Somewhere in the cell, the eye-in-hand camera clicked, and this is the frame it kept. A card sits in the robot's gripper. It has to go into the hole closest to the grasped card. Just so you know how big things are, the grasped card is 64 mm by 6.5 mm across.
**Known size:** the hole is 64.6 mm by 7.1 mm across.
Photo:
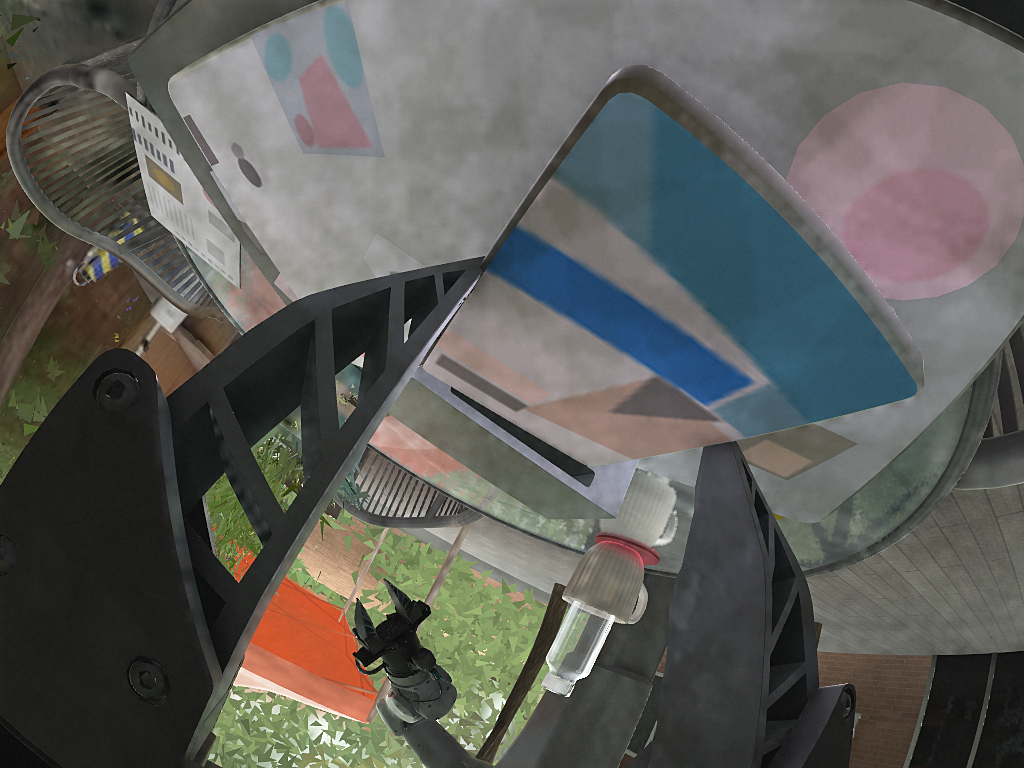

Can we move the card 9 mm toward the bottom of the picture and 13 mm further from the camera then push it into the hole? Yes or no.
No. Swing the card's back end 5° further from the camera, pivoting on its leading end. Roll it 4° clockwise, as seen from its back end. Then make that move, and guide it straight in.
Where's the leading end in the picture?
(511, 412)
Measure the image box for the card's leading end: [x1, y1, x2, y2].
[419, 351, 593, 467]
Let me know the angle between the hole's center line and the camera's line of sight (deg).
29
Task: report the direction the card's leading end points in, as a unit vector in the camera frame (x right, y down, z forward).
[-0.36, 0.24, 0.90]
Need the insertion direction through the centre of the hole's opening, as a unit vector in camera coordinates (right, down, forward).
[-0.43, 0.26, 0.86]
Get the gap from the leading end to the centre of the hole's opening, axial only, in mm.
19
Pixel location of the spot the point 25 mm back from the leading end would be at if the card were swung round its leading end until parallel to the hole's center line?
(552, 392)
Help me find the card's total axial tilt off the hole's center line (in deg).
5
